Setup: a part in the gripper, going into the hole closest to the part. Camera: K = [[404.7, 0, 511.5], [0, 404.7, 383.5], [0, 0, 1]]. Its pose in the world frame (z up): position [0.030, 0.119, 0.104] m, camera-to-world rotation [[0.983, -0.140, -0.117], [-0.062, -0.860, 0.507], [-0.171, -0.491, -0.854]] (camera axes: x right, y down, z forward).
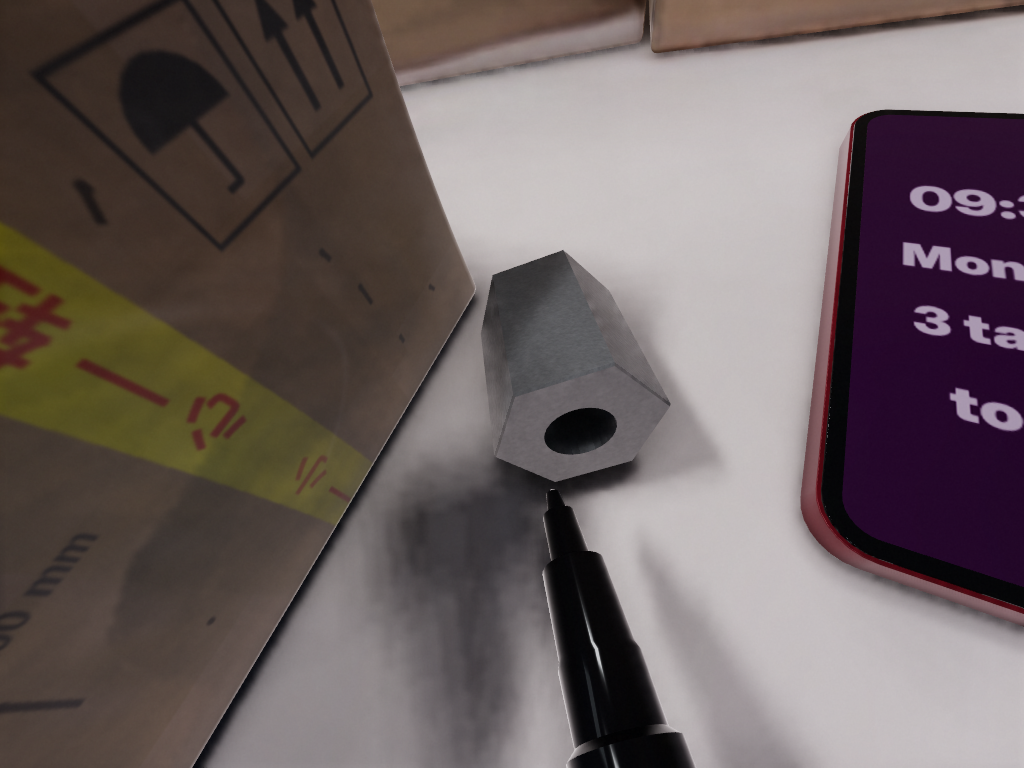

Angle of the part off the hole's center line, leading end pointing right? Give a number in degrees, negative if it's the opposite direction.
-3
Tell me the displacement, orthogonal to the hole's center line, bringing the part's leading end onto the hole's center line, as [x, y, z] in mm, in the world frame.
[8.1, 1.2, 1.4]
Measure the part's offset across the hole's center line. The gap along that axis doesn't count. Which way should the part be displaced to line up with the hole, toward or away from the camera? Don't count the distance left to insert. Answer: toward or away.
toward
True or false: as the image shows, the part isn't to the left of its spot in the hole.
False
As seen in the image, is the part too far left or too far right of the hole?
Too far left
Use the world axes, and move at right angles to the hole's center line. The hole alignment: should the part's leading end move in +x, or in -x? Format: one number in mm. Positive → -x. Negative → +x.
-8.1
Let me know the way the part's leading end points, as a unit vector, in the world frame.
[-0.16, 0.94, -0.31]
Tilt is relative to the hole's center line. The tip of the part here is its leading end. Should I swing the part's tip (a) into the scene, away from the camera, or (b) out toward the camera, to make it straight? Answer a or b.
b
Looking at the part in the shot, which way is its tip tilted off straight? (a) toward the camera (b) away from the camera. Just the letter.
b
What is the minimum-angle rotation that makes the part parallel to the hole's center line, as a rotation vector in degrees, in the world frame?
[5, 0, -3]
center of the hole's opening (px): (580, 432)
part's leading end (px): (551, 489)
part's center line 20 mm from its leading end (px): (582, 600)
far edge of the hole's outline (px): (584, 452)
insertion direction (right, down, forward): [-0.12, -0.70, 0.70]
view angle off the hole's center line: 54°
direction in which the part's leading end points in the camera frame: [-0.16, -0.63, 0.76]
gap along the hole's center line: 10.0 mm
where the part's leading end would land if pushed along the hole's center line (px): (541, 445)
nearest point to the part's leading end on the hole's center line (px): (593, 475)
